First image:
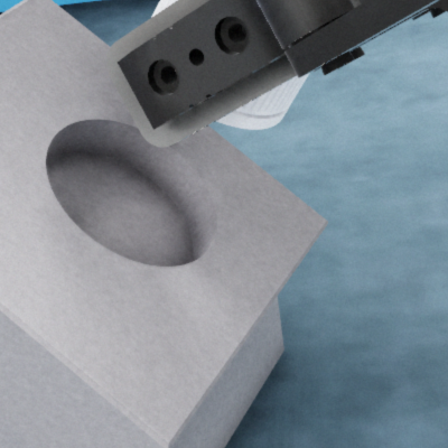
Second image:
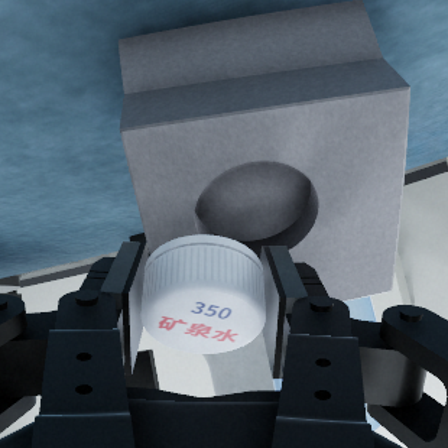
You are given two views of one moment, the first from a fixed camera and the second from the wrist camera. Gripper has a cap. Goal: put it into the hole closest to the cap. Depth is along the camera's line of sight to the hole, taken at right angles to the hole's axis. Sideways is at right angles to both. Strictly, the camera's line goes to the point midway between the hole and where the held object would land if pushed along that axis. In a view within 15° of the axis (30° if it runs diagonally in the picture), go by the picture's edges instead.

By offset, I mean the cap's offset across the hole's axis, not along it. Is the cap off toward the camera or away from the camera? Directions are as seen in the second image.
away from the camera
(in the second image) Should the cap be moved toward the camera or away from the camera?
toward the camera
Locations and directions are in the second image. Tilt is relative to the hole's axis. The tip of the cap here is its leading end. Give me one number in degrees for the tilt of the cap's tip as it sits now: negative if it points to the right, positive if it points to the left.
-6°
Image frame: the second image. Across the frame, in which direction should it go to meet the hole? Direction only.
right
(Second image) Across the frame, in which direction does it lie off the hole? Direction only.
left
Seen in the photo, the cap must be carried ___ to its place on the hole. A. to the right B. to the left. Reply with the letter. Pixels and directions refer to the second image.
A
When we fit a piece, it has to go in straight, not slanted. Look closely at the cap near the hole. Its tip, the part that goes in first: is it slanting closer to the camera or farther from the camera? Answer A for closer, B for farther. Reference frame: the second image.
A
